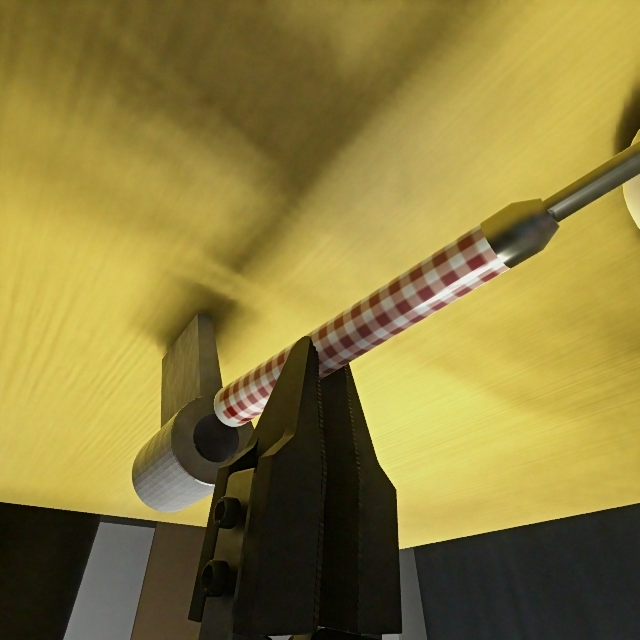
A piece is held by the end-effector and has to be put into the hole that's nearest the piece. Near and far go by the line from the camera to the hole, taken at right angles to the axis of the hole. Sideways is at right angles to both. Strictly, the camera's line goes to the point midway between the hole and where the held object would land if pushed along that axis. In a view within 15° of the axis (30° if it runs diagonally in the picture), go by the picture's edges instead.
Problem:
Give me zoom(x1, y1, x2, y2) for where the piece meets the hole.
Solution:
zoom(150, 330, 300, 480)
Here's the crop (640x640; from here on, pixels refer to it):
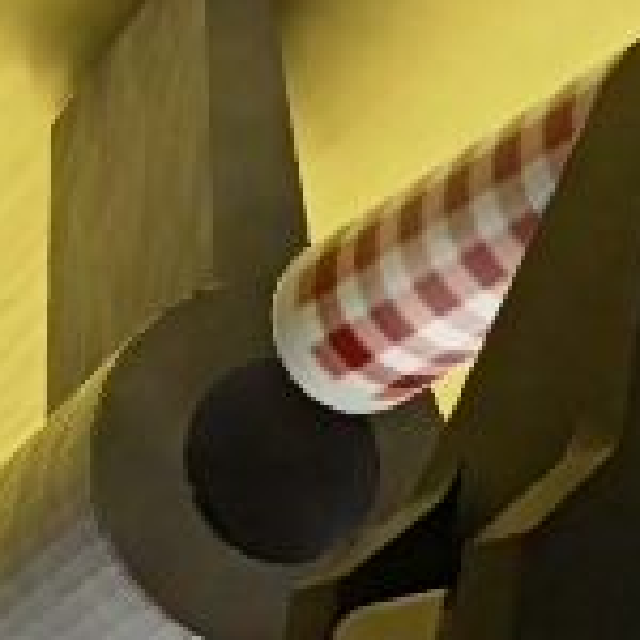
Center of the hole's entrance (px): [286, 458]
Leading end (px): [341, 333]
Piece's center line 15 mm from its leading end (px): [445, 268]
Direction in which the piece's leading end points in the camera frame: [-0.66, 0.46, 0.59]
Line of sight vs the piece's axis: 36°
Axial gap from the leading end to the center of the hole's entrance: 0.012 m
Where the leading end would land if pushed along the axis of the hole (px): [275, 386]

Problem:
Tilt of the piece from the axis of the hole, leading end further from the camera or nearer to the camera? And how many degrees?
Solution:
1° nearer

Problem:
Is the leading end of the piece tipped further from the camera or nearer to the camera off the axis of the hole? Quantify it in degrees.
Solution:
1° nearer

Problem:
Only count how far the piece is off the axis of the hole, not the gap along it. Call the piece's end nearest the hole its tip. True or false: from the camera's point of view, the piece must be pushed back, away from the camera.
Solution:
False

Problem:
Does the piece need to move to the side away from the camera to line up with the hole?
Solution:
No

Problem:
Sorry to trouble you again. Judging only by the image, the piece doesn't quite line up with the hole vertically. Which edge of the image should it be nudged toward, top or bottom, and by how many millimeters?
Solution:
Bottom, 5 mm

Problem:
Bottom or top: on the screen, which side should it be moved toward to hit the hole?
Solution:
bottom

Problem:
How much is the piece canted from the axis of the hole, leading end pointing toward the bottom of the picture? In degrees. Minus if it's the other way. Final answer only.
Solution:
-4

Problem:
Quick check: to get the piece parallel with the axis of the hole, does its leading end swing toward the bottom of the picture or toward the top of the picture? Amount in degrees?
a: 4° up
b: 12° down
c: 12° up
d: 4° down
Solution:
d
